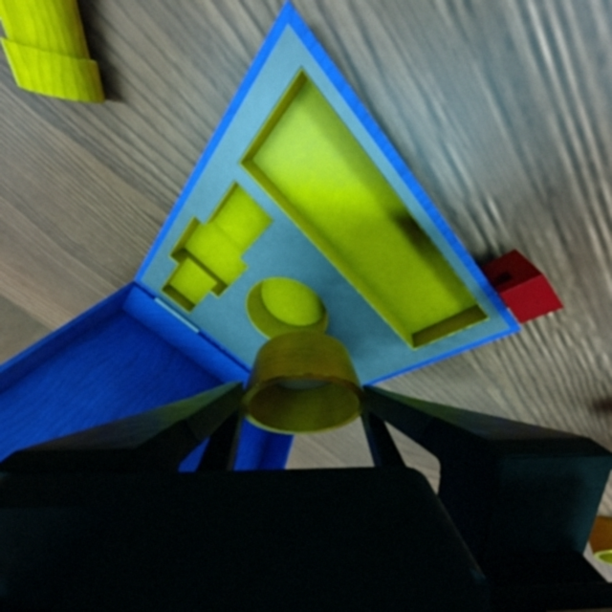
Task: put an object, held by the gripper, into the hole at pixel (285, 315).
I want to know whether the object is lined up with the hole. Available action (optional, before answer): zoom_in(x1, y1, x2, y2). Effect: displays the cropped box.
zoom_in(180, 220, 420, 460)
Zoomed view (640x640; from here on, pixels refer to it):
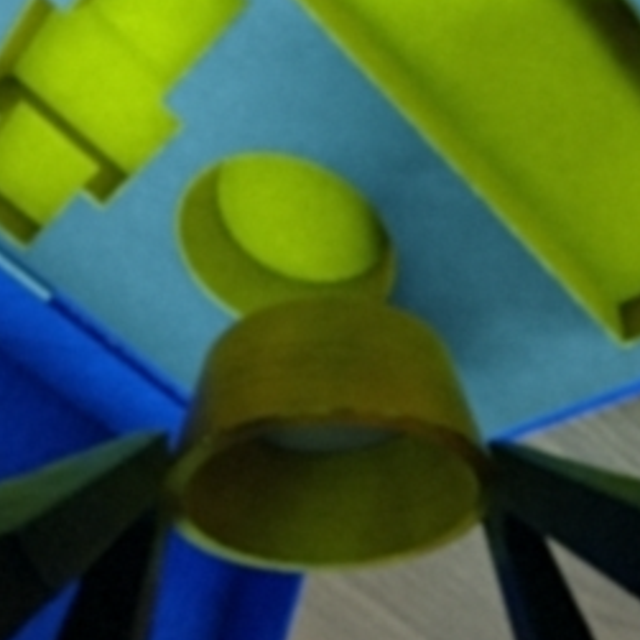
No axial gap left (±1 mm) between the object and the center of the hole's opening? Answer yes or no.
No
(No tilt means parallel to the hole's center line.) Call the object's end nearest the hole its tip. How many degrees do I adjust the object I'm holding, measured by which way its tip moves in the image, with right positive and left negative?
16°
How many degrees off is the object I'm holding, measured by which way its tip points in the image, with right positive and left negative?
-16°
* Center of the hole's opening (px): (282, 254)
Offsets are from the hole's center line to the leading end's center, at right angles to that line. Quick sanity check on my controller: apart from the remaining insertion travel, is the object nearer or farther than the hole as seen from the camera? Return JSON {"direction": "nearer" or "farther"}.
{"direction": "nearer"}
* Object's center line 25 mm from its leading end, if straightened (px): (291, 487)
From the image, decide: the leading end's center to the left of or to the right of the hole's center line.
Right
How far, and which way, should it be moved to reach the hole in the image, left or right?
20 mm left
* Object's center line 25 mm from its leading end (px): (330, 498)
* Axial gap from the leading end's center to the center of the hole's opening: 40 mm
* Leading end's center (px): (327, 378)
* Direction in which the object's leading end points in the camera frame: [-0.03, -0.67, 0.75]
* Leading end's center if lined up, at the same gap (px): (226, 368)
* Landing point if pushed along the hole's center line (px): (366, 259)
